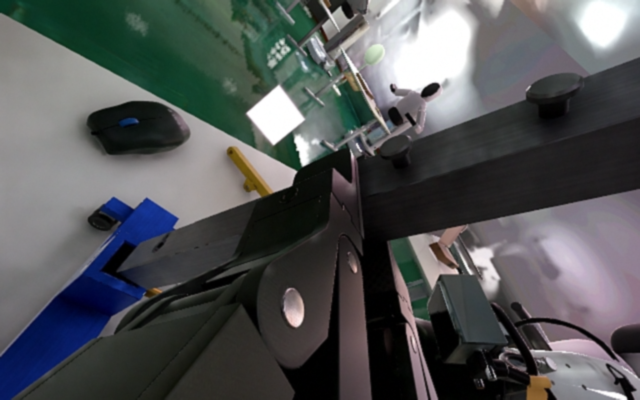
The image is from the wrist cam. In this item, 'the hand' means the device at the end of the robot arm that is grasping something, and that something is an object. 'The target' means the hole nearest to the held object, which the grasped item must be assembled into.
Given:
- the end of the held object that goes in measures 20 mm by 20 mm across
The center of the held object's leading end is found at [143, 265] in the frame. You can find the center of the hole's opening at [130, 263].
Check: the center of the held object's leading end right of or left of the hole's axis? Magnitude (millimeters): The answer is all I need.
4.0 mm right

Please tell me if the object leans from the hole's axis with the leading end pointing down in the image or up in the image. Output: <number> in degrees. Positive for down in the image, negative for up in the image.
-7

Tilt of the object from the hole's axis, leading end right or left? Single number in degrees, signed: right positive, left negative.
-8

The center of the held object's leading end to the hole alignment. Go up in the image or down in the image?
up

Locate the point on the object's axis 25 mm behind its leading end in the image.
[169, 258]

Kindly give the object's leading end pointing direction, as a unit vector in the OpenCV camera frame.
[-0.85, 0.27, 0.44]

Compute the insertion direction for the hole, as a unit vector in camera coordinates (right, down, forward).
[-0.78, 0.45, 0.43]

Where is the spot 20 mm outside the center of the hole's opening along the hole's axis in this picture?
[146, 251]

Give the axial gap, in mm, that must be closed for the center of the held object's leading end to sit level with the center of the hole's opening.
13.0 mm

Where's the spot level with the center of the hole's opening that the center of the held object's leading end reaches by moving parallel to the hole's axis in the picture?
[133, 273]

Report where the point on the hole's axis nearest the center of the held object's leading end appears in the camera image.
[141, 256]

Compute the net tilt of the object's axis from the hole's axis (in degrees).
11
